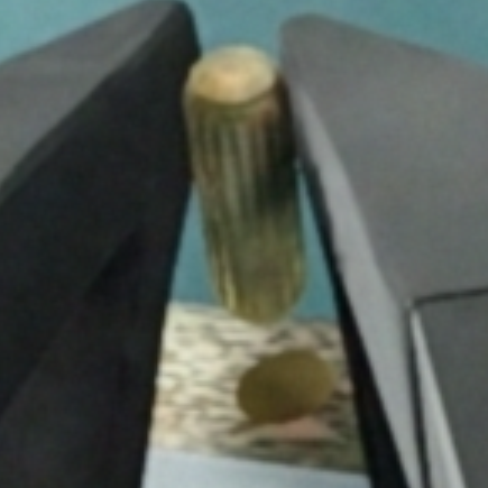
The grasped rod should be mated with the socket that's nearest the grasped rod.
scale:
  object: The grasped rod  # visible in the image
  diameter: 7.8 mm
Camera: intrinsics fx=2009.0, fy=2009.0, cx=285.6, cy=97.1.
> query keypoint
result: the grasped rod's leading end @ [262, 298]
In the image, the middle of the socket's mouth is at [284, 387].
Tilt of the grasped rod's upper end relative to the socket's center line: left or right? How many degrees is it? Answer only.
Right, 8 deg

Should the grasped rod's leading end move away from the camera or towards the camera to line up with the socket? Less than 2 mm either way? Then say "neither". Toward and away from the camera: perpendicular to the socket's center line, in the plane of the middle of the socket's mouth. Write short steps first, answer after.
Bottom at [262, 298], socket at [284, 387]
Gap along the axis ≈ 3.9 mm
Pushed straight in, it lands at [273, 332]
Its miss has a component of 55.0 px away from the camera
Scale that way ≈ 8.45 px/mm
Offset = 55.0 / 8.45 = 6.5 mm
=> Towards

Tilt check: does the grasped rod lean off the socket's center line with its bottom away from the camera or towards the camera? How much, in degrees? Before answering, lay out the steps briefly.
Bottom at [262, 298]
20 mm back along its center line: [239, 119]
If it were straight, that would be at [195, 103]
The difference has a component of 24.3 px towards the camera
At about 7.74 px/mm, that's 24.3 / 7.74 = 3.1 mm
Its upper end leans asin(3.1 / 20) = 9° that way, so its bottom points away from the camera
=> Away, 9 deg
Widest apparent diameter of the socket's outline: 103 px
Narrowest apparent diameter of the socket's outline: 70 px
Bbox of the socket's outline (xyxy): [234, 350, 334, 425]
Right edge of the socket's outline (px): [333, 370]
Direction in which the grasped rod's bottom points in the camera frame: [0.08, 0.72, 0.68]
